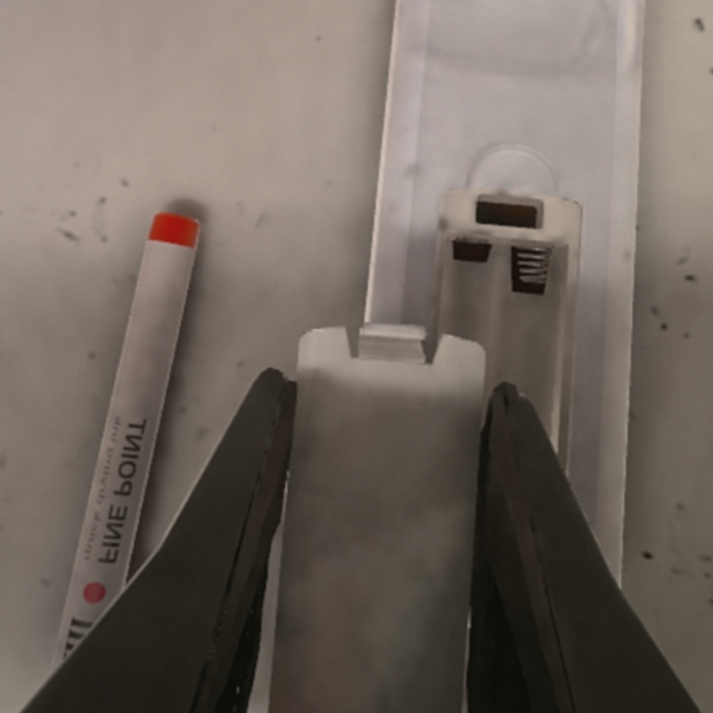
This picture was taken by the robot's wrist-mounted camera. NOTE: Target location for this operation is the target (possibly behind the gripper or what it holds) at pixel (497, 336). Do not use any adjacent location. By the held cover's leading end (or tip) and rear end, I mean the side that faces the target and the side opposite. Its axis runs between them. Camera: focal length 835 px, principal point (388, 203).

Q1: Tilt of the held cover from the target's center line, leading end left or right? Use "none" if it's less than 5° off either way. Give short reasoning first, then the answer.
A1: Leading end at (389, 338)
10 mm back along its center line: (394, 345)
If it were straight, that would be at (389, 339)
The difference has a component of 4.7 px right
At about 7.55 px/mm, that's 4.7 / 7.55 = 0.6 mm
Its rear end leans asin(0.6 / 10) = 3° that way, so its leading end points left
Final answer: none
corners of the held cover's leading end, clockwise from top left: (359, 328), (420, 333), (419, 348), (358, 344)
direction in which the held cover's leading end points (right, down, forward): [-0.05, 0.07, 1.00]
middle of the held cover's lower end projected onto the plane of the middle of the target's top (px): (390, 337)
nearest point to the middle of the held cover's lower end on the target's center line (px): (518, 337)
